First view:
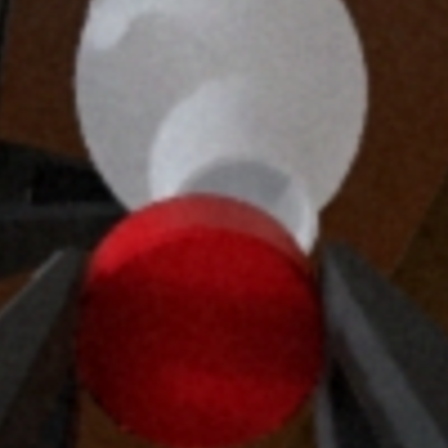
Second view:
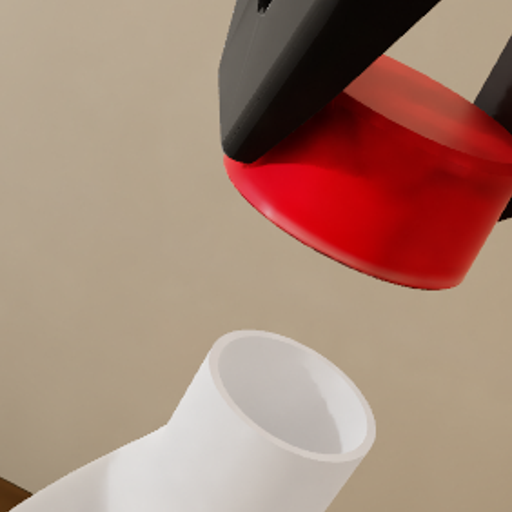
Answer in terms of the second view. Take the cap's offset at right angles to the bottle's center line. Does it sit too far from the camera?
No.

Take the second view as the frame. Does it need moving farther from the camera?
Yes.

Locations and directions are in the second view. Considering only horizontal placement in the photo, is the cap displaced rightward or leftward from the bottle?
It's displaced leftward.

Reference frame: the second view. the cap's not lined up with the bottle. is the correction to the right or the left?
to the right

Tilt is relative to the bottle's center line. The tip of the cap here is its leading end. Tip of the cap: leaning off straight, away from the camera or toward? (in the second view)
Toward

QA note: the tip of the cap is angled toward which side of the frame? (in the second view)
Right

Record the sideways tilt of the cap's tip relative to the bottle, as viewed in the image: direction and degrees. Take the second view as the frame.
Right, 3°

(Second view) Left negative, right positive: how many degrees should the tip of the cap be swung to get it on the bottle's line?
-3°
